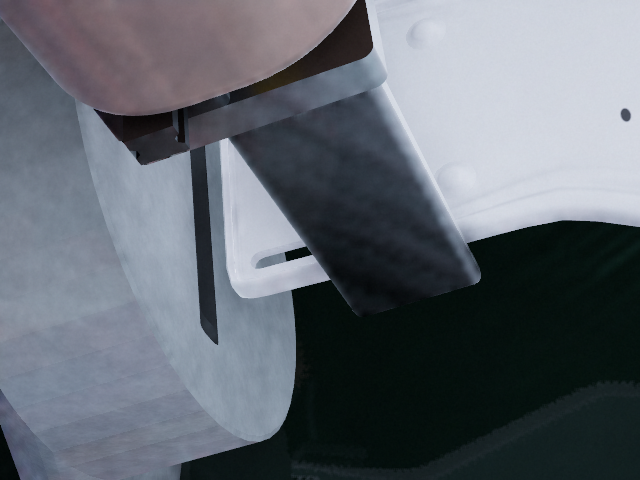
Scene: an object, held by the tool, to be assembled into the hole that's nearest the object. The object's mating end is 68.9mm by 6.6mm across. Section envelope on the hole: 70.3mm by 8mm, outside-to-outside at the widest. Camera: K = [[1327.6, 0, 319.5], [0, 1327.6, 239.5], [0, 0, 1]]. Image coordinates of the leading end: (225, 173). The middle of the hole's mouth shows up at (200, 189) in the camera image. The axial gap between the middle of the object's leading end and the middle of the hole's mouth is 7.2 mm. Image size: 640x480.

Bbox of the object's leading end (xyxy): [213, 60, 238, 301]
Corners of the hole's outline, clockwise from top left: (185, 62), (199, 83), (216, 330), (200, 312)
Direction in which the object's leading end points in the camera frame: [-0.93, 0.28, 0.24]
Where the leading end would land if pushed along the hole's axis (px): (195, 183)
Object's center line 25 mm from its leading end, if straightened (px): (330, 139)
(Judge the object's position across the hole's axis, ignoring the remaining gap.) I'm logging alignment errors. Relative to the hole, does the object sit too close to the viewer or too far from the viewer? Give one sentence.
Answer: It sits too close to the viewer.
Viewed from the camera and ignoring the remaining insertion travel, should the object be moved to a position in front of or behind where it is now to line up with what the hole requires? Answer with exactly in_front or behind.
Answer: behind
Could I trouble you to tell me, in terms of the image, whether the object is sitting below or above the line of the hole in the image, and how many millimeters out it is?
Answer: Above, 1.5 mm
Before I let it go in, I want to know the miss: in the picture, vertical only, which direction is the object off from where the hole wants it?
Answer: Up
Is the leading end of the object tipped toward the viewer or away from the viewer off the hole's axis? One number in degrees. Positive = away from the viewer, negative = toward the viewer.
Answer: 0
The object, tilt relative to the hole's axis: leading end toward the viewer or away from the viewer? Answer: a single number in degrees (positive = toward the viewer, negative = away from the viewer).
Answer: 0
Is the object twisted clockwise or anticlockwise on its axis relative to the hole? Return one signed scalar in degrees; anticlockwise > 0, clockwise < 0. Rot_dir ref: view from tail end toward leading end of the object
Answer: -1
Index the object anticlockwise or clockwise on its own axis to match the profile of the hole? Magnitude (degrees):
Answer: Anticlockwise, 1 degree
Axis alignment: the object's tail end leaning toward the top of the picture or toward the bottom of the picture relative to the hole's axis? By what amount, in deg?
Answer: 0 degrees
